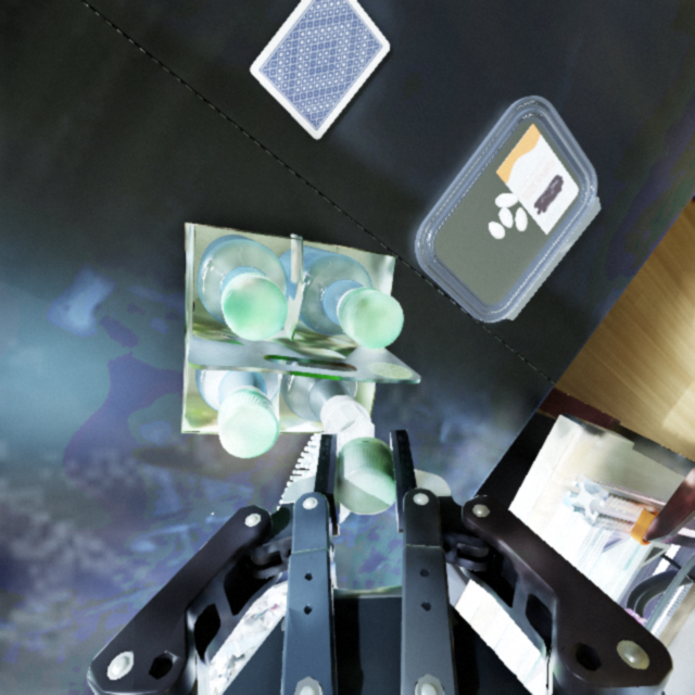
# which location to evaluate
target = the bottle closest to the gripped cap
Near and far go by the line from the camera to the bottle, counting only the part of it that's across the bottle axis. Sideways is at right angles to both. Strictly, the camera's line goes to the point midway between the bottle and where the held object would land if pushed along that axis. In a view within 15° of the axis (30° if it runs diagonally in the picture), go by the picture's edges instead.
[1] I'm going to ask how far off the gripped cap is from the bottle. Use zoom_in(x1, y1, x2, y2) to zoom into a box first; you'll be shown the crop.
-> zoom_in(280, 370, 410, 500)
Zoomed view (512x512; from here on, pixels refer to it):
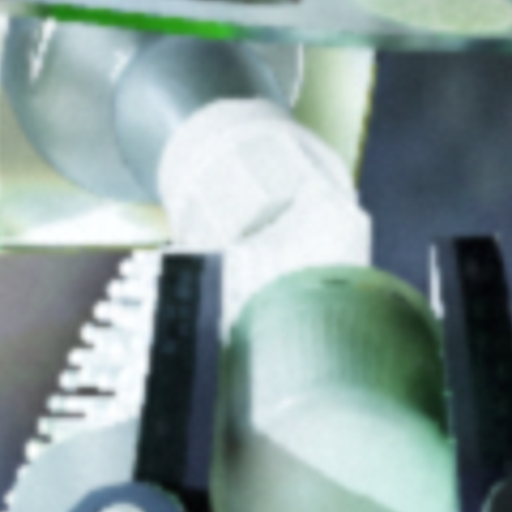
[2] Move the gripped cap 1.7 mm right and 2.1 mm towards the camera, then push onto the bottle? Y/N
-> No. Tilt the gripped cap's back end 21.0° right, pivoting on its leading end. Then make that move, and slide it straight on.
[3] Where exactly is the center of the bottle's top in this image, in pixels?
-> (294, 260)
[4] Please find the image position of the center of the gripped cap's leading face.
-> (336, 351)
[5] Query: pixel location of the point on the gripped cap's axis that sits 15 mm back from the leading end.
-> (339, 451)
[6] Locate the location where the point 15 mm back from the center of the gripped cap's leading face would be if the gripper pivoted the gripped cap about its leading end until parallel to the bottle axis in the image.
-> (387, 429)
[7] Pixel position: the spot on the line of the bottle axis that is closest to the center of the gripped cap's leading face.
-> (341, 330)
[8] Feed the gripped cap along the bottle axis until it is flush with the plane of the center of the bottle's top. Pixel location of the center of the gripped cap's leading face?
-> (291, 280)
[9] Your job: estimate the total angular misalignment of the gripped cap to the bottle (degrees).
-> 21.0
